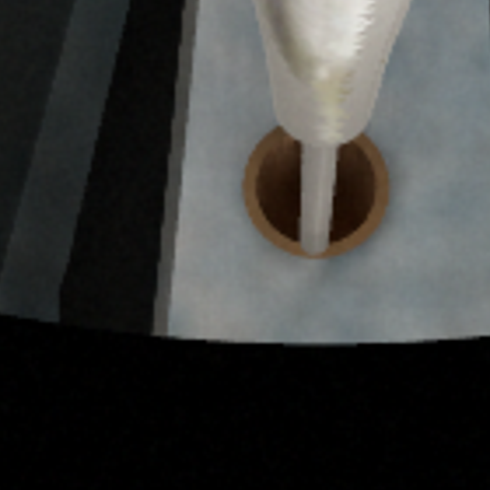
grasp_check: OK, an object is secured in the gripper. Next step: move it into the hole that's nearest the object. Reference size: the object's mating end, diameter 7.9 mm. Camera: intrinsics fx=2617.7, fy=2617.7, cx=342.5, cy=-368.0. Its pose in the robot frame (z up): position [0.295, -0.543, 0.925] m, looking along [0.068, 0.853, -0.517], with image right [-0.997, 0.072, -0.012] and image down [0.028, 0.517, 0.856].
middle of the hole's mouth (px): (316, 186)
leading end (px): (314, 241)
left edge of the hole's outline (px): (256, 182)
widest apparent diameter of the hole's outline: 120 px
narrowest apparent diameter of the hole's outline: 115 px
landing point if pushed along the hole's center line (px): (313, 251)
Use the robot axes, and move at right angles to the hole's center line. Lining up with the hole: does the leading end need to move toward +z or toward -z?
-z
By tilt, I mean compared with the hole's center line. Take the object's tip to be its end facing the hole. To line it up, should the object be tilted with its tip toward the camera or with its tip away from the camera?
Tilt it 10.9° with its tip away from the camera.
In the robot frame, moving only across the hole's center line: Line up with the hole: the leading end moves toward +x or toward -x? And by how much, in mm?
0 mm
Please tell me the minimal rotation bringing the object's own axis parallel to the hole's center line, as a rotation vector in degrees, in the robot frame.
[-11, 1, 0]
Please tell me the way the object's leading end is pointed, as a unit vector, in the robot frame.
[0.11, 0.98, 0.19]
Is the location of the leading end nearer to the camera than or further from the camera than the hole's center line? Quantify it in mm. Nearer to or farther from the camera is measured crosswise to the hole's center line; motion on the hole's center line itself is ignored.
nearer, 5 mm
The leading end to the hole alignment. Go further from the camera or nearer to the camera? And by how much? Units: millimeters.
further, 5 mm
